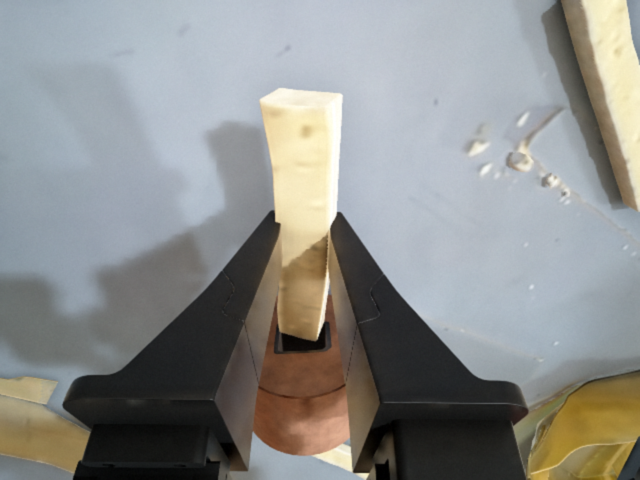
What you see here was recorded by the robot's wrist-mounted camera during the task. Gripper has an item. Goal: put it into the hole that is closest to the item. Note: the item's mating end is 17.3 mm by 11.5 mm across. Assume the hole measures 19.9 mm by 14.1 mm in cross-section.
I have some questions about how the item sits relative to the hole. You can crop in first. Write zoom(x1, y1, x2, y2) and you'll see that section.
zoom(200, 170, 450, 420)
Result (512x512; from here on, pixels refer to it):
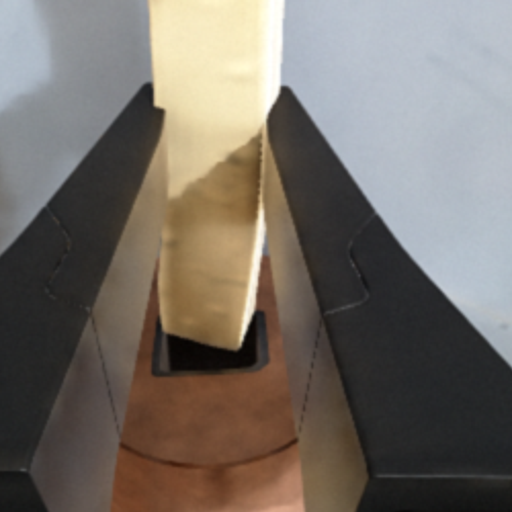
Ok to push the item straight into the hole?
No. Tilt the item's back end 9° away from the viewer, pivoting on its leading end. Twist it 20° anticlockwise, as seen from its back end. Then slide it straight in.
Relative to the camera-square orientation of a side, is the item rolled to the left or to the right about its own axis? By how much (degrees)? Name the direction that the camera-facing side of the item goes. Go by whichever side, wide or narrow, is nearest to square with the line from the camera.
Left, 19°
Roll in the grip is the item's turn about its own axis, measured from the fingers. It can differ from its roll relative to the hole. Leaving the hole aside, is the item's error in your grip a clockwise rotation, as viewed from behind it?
Yes
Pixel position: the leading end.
[209, 322]
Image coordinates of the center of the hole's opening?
[210, 342]
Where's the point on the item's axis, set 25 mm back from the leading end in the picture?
[208, 242]
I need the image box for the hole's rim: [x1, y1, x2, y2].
[160, 314, 260, 371]
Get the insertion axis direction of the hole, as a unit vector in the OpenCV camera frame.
[0.01, 0.81, 0.59]
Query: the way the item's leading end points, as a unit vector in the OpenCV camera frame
[-0.03, 0.71, 0.70]
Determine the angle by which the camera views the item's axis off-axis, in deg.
34°
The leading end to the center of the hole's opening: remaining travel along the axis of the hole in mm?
5 mm
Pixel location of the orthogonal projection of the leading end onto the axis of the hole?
[209, 325]
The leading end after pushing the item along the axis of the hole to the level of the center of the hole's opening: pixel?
[210, 339]
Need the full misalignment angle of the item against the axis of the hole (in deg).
9°
